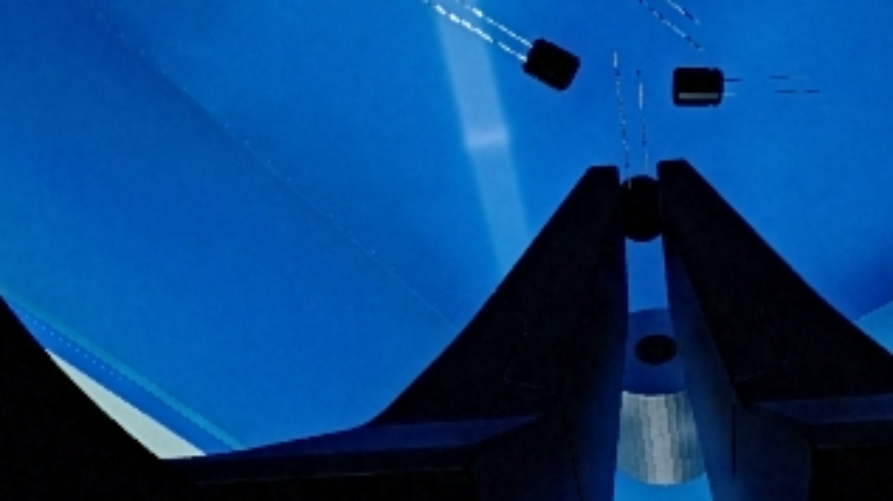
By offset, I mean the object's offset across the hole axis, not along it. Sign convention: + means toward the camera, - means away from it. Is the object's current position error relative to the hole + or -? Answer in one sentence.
The error is +.
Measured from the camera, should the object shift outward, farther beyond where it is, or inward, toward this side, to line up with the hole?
Outward
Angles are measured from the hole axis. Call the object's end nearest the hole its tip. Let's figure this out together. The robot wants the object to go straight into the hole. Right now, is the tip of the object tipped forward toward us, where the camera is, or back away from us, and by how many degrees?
Back away from us, 4 degrees.
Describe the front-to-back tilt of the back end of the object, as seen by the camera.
Leaning toward the camera
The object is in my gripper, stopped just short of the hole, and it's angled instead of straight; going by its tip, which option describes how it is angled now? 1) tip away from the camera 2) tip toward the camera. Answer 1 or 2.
1
